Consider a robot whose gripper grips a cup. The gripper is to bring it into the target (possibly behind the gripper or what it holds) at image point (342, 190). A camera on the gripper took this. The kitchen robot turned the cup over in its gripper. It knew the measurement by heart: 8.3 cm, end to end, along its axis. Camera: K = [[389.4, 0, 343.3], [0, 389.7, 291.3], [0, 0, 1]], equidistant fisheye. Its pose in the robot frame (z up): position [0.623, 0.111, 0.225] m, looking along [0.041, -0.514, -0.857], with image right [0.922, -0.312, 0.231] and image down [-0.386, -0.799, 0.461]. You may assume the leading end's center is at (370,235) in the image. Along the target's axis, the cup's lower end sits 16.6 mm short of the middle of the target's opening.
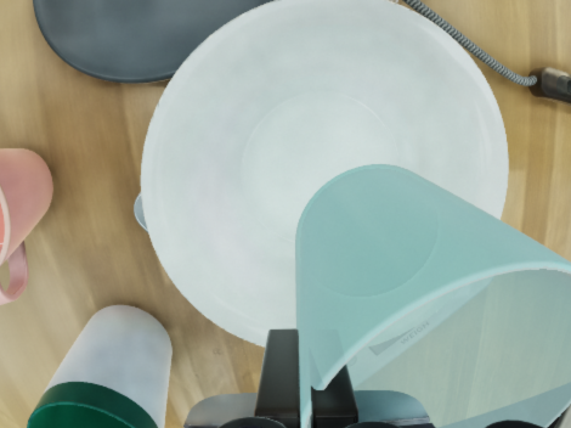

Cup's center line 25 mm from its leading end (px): (392,271)
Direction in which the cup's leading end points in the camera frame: [-0.23, -0.57, 0.79]
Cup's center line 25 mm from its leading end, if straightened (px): (393,262)
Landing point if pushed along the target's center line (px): (359,222)
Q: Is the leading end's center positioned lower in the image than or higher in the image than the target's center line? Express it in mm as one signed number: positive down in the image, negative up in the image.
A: 13.8
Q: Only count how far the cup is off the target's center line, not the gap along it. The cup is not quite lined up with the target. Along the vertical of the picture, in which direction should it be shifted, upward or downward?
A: Upward
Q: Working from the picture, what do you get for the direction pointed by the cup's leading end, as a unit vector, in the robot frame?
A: [0.04, 0.13, -0.99]
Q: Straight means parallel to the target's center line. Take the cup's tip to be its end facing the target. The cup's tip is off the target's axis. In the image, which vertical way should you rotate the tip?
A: Down
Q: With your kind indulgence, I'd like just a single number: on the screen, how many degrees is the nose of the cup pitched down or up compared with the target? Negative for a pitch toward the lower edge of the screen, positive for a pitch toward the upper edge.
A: +8°
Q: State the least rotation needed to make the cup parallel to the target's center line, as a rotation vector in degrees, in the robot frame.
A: [-7, 3, 0]
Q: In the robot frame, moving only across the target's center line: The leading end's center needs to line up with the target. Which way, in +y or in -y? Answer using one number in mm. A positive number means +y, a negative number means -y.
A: 15.3
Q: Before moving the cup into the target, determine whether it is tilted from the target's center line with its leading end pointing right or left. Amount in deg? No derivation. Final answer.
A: 0°
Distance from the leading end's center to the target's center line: 15.5 mm
